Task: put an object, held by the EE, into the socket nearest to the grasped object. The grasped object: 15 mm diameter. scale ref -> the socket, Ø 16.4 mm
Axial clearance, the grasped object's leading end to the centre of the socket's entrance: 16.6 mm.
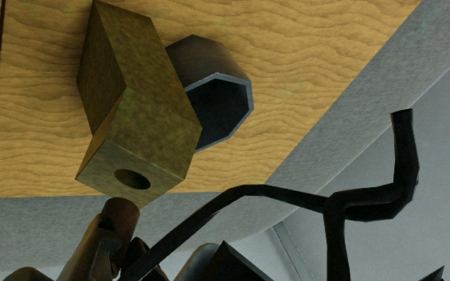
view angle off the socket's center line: 65°
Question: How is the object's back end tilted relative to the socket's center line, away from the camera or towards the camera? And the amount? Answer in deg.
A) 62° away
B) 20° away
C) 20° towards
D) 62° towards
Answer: C
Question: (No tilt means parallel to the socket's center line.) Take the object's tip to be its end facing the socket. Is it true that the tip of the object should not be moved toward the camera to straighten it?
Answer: No
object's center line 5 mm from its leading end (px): [118, 219]
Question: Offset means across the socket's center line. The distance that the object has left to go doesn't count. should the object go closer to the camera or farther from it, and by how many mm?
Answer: farther from the camera, 5.4 mm
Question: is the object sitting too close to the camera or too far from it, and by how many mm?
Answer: too close to the camera, 5.4 mm
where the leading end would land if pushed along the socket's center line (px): [135, 175]
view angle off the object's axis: 49°
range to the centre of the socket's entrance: 19.2 cm
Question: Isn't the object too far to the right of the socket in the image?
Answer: Yes
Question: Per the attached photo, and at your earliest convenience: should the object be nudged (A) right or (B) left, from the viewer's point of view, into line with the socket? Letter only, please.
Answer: B
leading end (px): [122, 210]
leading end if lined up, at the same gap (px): [119, 213]
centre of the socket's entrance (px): [132, 179]
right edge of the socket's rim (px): [150, 186]
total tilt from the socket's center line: 20°
